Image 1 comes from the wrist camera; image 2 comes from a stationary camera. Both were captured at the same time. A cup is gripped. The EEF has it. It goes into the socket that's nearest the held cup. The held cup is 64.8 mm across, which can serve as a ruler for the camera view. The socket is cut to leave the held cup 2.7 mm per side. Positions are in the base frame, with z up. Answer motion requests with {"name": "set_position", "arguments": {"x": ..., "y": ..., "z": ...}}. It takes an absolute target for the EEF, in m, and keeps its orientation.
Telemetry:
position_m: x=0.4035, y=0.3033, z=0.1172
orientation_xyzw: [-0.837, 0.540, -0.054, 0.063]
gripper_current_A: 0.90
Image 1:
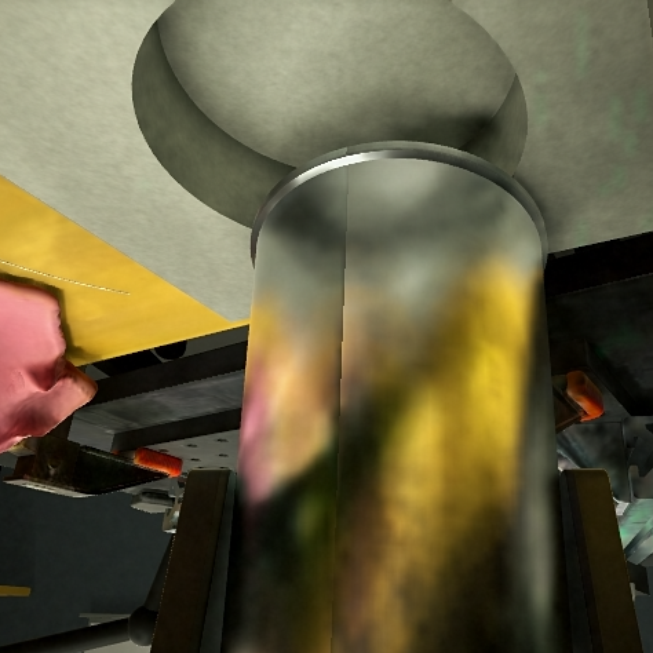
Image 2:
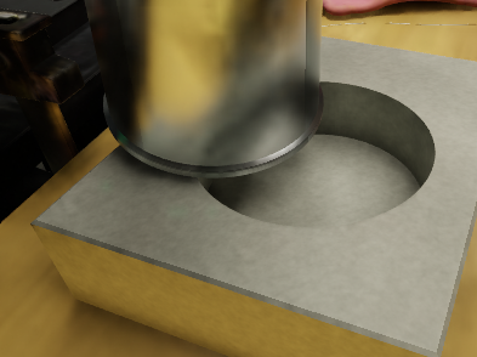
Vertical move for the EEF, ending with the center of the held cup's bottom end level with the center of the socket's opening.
{"name": "set_position", "arguments": {"x": 0.4035, "y": 0.3033, "z": 0.1111}}
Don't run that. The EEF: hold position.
{"name": "set_position", "arguments": {"x": 0.4035, "y": 0.3033, "z": 0.1172}}
